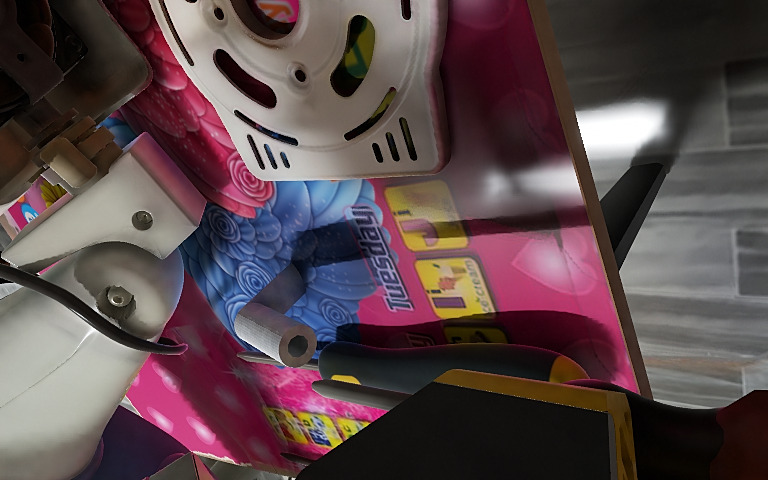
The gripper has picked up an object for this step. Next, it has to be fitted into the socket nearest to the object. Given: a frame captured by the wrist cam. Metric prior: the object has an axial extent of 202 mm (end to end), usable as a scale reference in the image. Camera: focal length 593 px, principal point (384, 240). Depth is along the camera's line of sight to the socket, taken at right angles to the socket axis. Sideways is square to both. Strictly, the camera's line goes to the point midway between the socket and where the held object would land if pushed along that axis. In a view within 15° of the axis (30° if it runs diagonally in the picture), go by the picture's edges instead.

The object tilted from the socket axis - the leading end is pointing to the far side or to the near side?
near side

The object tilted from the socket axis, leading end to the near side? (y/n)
yes

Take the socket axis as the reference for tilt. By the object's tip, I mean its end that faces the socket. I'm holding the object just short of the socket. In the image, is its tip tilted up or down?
Down

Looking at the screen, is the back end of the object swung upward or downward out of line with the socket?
upward

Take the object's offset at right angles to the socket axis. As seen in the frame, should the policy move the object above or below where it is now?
Above

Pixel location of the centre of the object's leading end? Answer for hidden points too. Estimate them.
(314, 385)

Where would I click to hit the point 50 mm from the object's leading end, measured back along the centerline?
(432, 409)

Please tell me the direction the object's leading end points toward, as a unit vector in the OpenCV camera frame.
[-0.77, 0.01, 0.63]

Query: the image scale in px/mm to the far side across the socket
2.2

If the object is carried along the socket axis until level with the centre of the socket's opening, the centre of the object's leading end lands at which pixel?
(288, 369)
